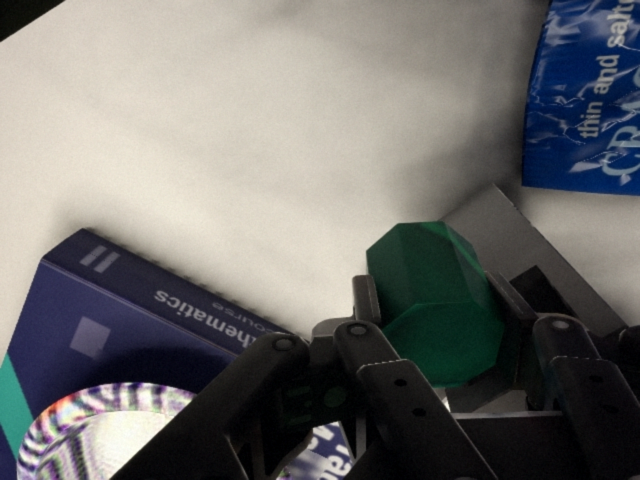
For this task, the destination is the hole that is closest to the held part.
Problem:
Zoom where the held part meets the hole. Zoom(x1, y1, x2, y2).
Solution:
zoom(290, 140, 630, 480)
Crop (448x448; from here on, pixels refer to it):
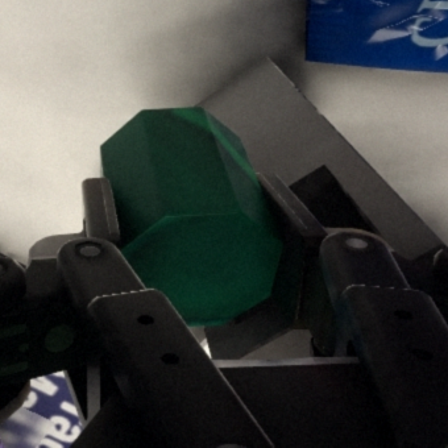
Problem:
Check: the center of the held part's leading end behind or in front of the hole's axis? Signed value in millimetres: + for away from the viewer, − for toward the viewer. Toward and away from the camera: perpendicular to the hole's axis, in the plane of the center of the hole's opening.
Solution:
-4
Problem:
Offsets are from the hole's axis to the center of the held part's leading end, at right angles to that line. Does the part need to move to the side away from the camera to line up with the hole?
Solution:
Yes
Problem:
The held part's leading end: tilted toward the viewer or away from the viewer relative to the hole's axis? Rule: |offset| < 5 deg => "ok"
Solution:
away
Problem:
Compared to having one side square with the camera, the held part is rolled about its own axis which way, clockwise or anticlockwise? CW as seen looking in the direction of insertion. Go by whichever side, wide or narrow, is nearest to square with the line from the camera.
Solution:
clockwise
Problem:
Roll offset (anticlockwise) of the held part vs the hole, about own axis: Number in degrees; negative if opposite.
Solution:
-7
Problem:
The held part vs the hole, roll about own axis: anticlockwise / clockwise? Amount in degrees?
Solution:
7 deg clockwise
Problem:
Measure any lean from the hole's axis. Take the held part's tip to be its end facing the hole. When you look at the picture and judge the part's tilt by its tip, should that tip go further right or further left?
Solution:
The tip should go further left.
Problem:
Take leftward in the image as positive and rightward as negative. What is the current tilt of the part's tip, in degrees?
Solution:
-12°
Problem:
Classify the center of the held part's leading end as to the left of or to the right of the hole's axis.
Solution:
left
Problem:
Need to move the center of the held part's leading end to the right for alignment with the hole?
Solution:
yes
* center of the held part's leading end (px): (229,248)
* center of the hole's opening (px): (284,238)
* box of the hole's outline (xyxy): [206, 163, 386, 325]
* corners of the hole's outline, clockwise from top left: (206,236), (324,163), (386,241), (235,325)
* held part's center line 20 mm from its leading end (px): (176,210)
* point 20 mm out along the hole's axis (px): (242,183)
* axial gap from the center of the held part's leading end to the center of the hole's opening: 9 mm
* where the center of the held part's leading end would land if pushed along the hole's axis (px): (249,273)
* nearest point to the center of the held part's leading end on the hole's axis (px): (264,213)
